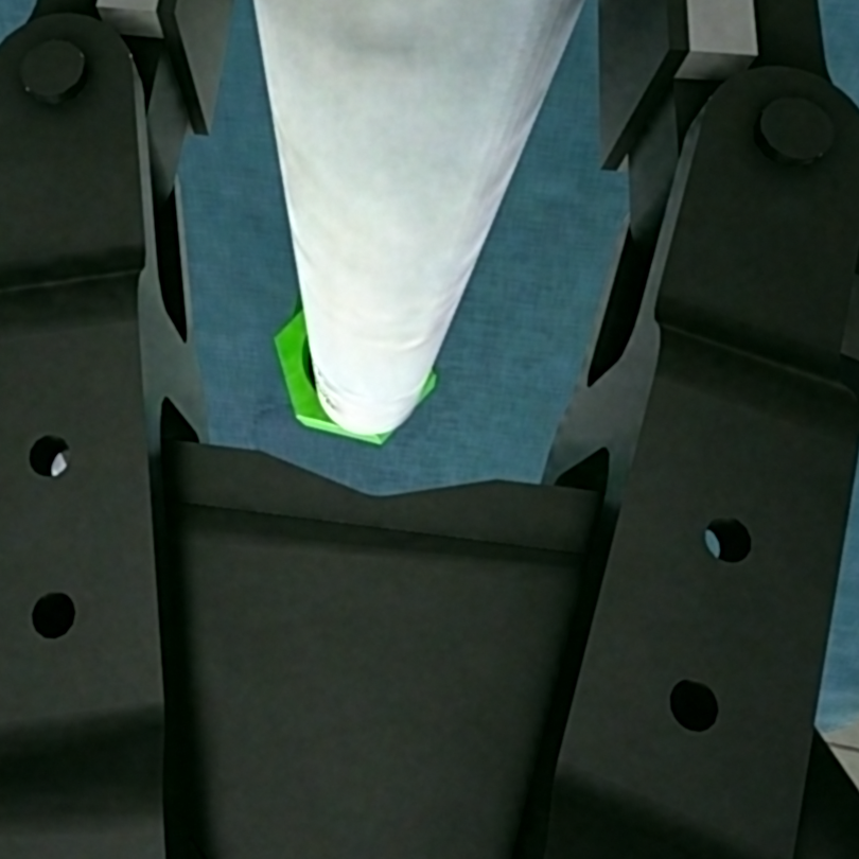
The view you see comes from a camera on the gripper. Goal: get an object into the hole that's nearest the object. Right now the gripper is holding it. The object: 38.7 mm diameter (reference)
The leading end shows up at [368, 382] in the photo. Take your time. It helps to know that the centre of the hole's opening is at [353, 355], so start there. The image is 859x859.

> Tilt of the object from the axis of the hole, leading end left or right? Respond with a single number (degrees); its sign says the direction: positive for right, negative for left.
-4

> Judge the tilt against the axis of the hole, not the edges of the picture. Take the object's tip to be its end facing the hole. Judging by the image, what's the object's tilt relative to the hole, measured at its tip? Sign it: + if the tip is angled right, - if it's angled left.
-4°

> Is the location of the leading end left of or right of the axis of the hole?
Right

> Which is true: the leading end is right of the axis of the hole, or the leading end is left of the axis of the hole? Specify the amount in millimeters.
5 mm right

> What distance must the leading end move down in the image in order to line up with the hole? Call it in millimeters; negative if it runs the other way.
-11

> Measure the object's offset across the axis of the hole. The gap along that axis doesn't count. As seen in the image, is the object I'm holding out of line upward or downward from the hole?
downward

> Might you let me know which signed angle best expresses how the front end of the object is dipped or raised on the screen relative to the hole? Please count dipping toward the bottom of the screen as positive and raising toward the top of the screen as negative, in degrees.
+3°

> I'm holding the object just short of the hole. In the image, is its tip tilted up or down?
Down
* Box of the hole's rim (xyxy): [301, 304, 406, 408]
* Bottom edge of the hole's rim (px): [354, 408]
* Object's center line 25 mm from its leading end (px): [369, 369]
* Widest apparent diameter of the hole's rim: 104 px
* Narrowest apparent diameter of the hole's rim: 103 px
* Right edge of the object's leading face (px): [420, 382]
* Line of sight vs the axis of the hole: 10°
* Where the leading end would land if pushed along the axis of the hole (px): [368, 383]
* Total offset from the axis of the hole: 12 mm
